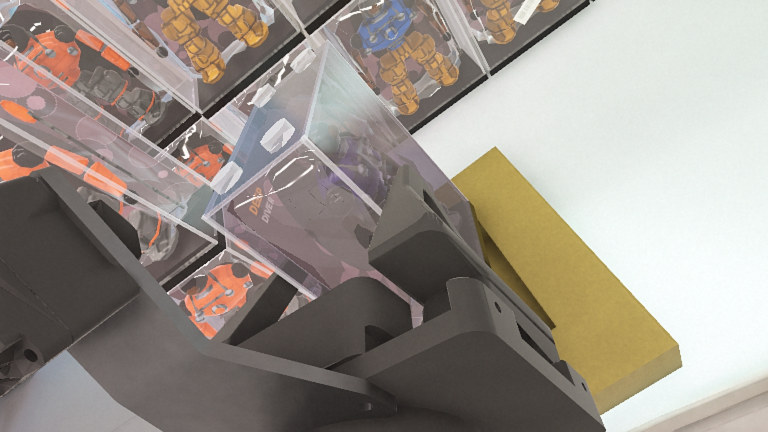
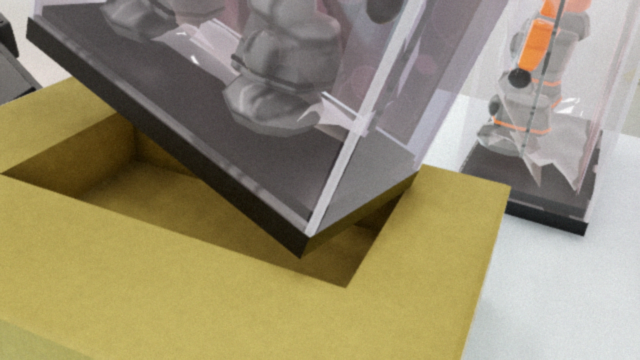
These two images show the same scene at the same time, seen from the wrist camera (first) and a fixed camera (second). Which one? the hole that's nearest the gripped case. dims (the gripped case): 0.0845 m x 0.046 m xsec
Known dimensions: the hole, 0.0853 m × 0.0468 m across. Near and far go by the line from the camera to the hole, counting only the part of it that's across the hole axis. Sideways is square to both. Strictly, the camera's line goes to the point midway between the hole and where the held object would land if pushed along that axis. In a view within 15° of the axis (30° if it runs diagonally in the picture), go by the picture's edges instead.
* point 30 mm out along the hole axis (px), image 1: [443, 260]
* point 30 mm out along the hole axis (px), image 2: [212, 55]
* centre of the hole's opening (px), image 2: [214, 176]

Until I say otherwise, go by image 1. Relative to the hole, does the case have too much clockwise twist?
Yes.
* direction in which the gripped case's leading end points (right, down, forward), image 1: [0.63, 0.60, 0.49]
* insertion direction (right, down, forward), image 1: [0.51, 0.48, 0.72]

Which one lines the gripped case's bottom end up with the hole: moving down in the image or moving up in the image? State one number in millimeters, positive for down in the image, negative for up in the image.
-5.8

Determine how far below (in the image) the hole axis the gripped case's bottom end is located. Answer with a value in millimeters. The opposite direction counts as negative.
+5.8
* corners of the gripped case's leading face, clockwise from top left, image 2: [25, 38], [174, 23], [410, 187], [299, 259]
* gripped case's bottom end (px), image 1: [448, 282]
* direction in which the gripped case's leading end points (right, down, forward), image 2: [-0.34, 0.78, 0.52]

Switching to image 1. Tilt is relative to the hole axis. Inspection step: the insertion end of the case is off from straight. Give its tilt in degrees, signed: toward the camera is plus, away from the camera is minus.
16°

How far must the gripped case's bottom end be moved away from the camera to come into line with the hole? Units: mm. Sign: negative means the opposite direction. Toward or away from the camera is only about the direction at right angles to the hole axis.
-0.4
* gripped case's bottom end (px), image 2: [222, 114]

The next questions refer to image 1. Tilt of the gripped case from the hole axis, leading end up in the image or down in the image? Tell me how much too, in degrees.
1° down
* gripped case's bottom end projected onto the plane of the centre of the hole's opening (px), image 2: [223, 165]
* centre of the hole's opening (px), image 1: [467, 284]
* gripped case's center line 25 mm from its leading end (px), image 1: [418, 253]
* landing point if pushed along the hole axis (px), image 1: [459, 292]
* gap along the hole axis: 13.7 mm
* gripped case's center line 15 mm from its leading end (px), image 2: [240, 58]

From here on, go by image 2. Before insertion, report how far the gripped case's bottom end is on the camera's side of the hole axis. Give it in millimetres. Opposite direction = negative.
-5.4

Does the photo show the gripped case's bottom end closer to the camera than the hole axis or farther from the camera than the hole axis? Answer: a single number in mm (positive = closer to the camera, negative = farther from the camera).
-5.4
